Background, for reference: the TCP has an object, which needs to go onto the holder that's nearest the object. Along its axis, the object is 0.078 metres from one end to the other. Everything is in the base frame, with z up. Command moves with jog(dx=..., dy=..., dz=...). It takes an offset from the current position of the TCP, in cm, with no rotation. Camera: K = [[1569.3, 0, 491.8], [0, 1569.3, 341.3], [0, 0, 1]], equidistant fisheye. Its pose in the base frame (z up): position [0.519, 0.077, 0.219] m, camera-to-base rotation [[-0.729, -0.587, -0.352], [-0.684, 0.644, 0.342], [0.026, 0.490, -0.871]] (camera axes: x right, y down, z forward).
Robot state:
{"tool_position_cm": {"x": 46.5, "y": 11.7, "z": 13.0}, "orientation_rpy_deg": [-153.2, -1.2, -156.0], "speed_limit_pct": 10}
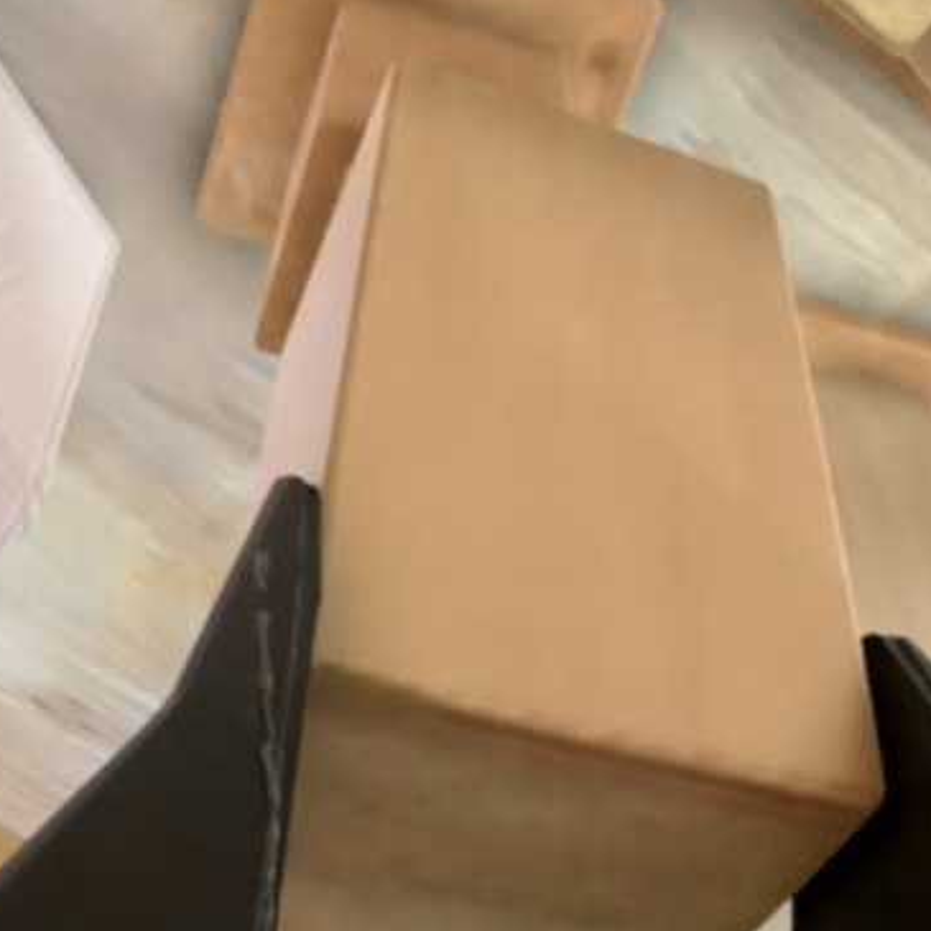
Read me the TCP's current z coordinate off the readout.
13.0 cm
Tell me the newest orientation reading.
[-153.2, -1.2, -156.0]
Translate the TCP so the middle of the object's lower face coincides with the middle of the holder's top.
jog(dx=0.6, dy=1.0, dz=-0.6)
